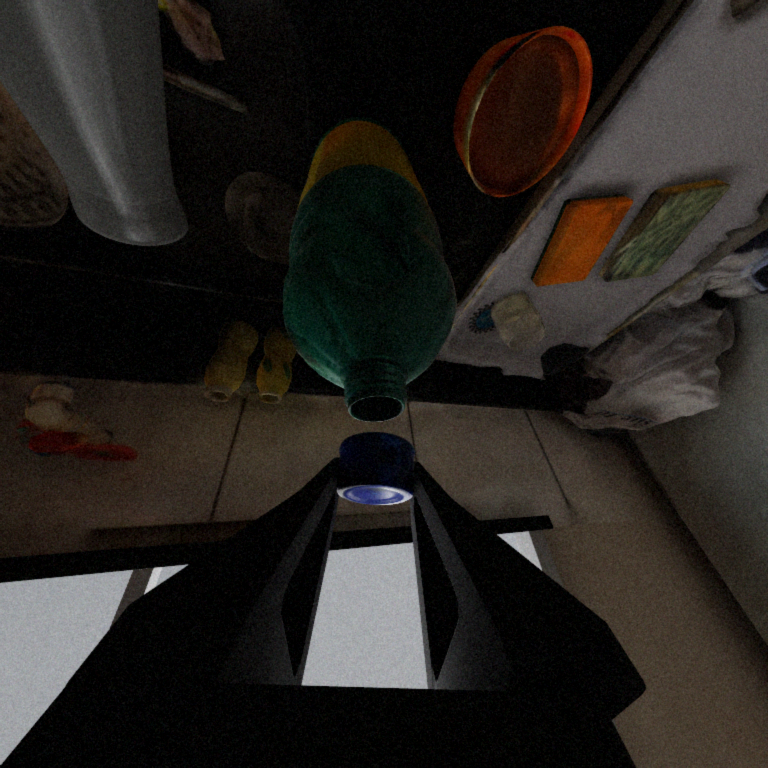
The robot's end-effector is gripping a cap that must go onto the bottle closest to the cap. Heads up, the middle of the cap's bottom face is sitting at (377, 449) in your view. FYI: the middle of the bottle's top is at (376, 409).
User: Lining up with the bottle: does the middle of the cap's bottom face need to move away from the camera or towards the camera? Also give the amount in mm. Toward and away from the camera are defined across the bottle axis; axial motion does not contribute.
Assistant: Towards, 8.6 mm

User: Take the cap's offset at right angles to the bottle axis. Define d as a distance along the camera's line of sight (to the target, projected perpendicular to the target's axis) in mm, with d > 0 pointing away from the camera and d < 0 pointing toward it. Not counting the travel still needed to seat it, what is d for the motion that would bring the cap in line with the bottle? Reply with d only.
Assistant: -8.6

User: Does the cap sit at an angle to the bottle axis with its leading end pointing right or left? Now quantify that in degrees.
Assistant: Right, 6°

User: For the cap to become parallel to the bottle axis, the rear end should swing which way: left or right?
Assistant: Right

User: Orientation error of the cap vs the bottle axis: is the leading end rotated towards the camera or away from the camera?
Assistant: Away

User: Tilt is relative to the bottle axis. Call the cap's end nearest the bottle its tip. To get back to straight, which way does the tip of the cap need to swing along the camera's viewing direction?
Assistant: Toward the camera

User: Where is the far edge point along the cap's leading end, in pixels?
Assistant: (377, 463)

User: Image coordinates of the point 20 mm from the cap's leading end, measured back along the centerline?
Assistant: (374, 495)

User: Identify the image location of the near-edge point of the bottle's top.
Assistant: (375, 394)

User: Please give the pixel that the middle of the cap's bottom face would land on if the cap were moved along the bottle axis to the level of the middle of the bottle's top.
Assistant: (375, 418)

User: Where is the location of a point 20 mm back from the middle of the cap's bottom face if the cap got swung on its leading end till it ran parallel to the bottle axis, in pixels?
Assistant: (380, 496)

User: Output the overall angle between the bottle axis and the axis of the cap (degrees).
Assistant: 8°
